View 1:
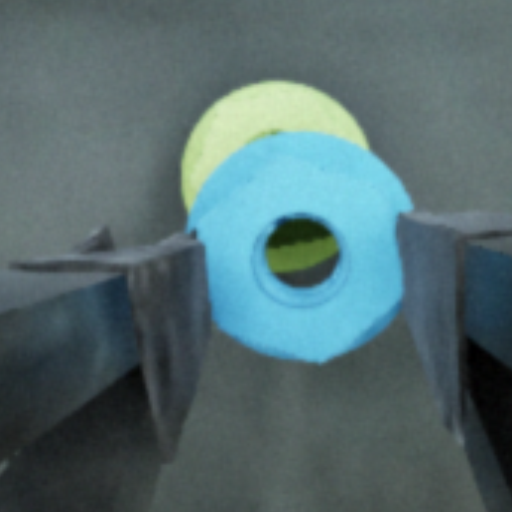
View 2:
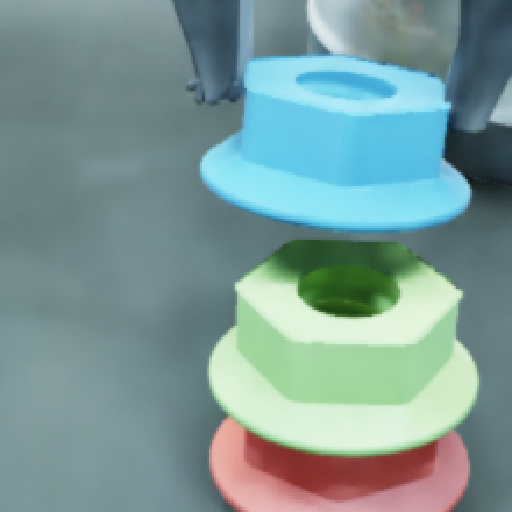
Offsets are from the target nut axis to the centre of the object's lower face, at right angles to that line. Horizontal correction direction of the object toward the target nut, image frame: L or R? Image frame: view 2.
R
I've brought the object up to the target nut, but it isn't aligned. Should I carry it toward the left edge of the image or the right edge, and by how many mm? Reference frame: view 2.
The right edge, 2.4 mm
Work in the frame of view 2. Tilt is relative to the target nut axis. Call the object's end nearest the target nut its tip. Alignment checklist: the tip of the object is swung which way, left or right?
left
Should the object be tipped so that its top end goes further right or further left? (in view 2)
left
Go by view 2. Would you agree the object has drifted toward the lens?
No
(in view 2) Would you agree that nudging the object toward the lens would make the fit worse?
No
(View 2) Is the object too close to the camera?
No.
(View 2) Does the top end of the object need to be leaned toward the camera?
Yes
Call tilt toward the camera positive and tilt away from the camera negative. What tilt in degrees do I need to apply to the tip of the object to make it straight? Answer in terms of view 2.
-7°
